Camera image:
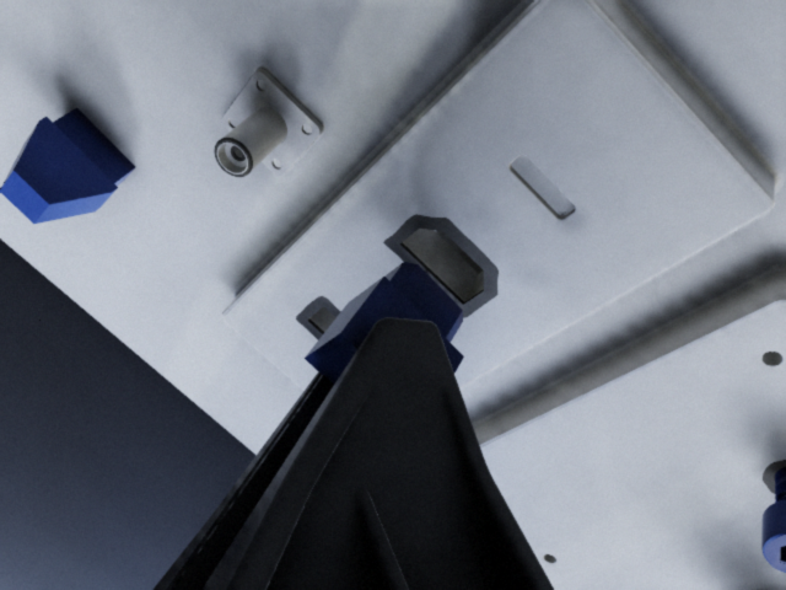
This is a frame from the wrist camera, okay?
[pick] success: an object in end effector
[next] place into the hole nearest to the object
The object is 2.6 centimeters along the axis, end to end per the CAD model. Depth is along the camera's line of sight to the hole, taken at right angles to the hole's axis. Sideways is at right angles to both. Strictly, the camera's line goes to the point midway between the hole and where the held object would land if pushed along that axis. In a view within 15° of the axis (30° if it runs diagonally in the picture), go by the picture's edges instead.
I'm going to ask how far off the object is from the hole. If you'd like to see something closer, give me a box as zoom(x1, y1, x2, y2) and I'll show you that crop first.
zoom(380, 200, 560, 380)
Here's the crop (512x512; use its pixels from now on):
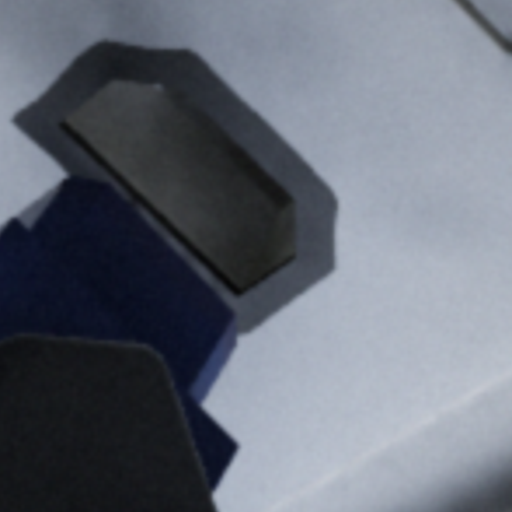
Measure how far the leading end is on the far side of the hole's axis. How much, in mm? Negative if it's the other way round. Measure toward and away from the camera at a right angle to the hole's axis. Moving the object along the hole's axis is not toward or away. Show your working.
Leading end at (137, 272), hole at (189, 179)
Gap along the axis ≈ 9.6 mm
Pushed straight in, it lands at (181, 193)
Its miss has a component of 16.7 px further from the camera
Scale that way ≈ 10.9 px/mm
Offset = 16.7 / 10.9 = 1.5 mm
Answer: 1.5
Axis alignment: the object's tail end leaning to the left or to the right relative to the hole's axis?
Left
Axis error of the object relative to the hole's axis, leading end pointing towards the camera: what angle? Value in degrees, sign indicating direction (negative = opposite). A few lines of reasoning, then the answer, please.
Leading end at (137, 272)
10 mm back along its center line: (75, 364)
If it were straight, that would be at (87, 362)
The difference has a component of 7.2 px further from the camera
At about 10.94 px/mm, that's 7.2 / 10.94 = 0.7 mm
Its tail end leans asin(0.7 / 10) = 4° that way, so its leading end points nearer to the camera
Answer: 4
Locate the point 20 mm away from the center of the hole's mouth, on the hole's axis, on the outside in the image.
(93, 352)
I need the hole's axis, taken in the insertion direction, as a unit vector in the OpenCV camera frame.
[0.36, -0.58, 0.73]
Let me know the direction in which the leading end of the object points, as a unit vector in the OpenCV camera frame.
[0.43, -0.59, 0.68]
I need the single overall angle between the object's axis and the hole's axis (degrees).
5°
